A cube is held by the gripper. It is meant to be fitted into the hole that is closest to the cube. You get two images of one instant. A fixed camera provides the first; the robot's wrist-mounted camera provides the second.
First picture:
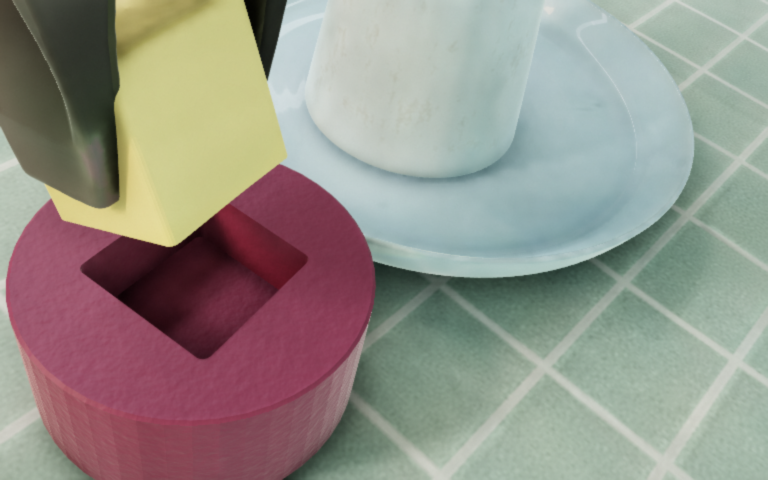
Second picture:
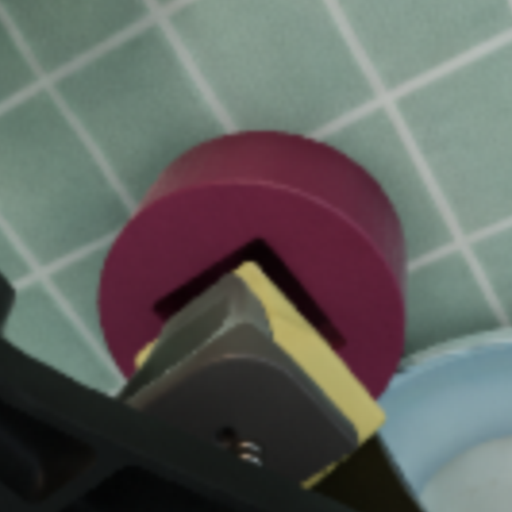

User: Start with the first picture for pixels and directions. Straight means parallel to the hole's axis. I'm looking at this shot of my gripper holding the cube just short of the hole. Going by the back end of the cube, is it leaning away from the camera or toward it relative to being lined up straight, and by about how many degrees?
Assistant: Away from the camera, 18°
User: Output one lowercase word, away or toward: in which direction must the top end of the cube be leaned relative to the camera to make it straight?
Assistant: toward
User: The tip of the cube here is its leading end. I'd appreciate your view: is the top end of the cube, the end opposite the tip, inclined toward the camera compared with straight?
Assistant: No
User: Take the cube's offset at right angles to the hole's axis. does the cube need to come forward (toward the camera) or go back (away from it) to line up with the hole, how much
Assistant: forward, 1 mm
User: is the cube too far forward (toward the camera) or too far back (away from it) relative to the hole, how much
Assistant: too far back, 1 mm
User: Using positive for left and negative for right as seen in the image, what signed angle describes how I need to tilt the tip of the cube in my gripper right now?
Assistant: 18°
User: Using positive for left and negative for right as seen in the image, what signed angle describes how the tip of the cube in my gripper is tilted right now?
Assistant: -18°
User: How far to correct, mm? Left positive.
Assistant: -4 mm
